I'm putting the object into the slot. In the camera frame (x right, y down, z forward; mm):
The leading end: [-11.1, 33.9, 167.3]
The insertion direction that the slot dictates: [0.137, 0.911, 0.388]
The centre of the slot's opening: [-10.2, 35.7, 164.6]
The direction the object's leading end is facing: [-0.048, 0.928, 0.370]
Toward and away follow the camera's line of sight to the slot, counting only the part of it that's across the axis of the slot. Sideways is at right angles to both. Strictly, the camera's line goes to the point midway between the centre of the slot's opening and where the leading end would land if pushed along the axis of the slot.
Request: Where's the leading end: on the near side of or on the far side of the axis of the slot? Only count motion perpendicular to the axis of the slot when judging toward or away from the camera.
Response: Far side
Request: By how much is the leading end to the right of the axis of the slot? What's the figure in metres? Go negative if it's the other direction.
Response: -0.0002
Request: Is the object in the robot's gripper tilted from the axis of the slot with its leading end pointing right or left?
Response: Left
